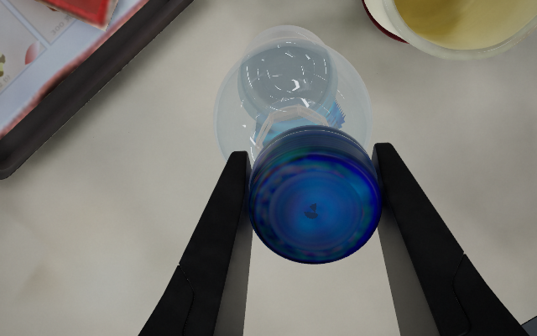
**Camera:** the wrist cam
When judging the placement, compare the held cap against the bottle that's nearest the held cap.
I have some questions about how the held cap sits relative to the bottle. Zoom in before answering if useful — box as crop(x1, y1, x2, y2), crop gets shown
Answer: crop(170, 80, 380, 290)
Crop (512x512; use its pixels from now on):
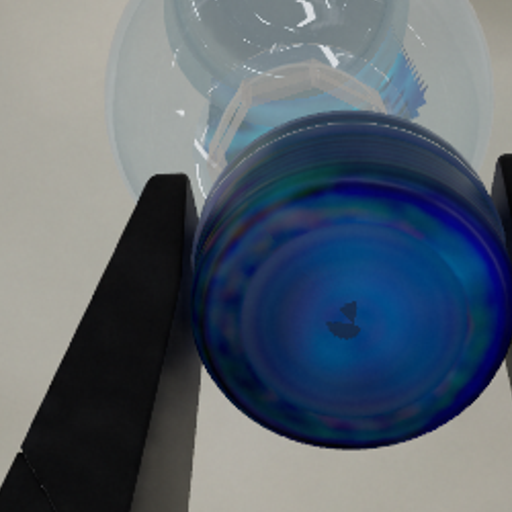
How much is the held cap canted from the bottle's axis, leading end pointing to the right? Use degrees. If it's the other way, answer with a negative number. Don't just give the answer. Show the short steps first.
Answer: Leading end at (345, 248)
10 mm back along its center line: (350, 294)
If it were straight, that would be at (352, 285)
The difference has a component of 3.8 px to the left
At about 10.05 px/mm, that's 3.8 / 10.05 = 0.4 mm
Its rear end leans asin(0.4 / 10) = 2° that way, so its leading end points to the right
So: 2
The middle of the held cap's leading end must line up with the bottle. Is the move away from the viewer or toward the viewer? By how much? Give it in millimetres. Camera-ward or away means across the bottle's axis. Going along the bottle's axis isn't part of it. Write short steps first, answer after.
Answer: Leading end at (345, 248), bottle at (306, 174)
Gap along the axis ≈ 34.3 mm
Pushed straight on, it lands at (327, 156)
Its miss has a component of 15.0 px toward the viewer
Scale that way ≈ 6.95 px/mm
Offset = 15.0 / 6.95 = 2.2 mm
So: Away, 2.2 mm
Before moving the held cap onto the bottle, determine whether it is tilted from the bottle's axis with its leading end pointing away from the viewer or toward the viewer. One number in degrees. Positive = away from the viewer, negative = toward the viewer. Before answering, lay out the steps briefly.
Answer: If it were straight, the held cap would be seen about 22° from end-on
It's seen about 28° from end-on
Its rear end leans 28 - 22 = 6° away from the viewer, so its leading end points toward the viewer
So: -6
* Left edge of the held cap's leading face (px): (199, 268)
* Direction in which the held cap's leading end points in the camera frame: [0.04, -0.44, 0.90]
